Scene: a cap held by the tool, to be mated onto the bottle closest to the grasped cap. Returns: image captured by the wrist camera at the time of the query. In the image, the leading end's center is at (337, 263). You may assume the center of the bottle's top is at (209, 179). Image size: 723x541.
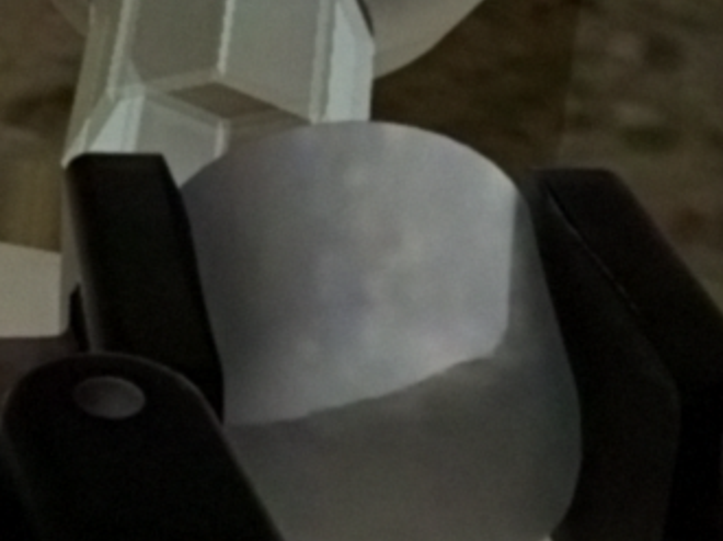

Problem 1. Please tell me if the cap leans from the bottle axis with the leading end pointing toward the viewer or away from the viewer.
away

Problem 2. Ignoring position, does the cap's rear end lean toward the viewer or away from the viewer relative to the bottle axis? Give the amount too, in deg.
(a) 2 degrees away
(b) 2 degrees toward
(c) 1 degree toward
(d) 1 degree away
b

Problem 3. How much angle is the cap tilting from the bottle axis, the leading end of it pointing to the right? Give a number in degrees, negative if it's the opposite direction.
-11

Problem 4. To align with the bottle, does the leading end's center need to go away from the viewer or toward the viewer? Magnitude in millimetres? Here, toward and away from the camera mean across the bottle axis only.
away, 2 mm

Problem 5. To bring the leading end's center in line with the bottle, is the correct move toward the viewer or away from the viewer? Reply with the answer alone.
away

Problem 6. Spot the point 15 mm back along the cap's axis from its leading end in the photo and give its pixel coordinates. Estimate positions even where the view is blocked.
(366, 418)

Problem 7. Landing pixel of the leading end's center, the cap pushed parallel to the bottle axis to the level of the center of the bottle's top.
(344, 174)
